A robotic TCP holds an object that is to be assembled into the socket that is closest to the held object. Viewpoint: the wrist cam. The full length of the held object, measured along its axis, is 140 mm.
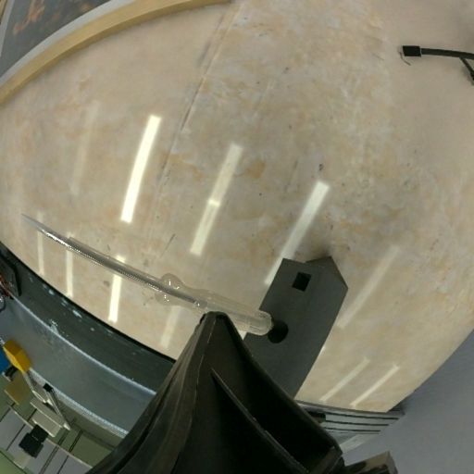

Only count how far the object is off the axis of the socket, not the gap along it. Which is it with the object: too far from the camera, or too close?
Too far from the camera, 4.2 mm.
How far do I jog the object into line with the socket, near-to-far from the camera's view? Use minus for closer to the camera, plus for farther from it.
-4.2 mm
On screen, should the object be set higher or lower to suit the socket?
lower
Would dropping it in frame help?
Yes
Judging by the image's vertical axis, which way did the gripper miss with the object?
Up
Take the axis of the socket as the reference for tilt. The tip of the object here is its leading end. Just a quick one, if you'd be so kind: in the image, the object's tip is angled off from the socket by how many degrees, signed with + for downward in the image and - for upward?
-2°
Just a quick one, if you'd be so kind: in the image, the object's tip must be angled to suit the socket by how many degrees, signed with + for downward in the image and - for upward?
+2°
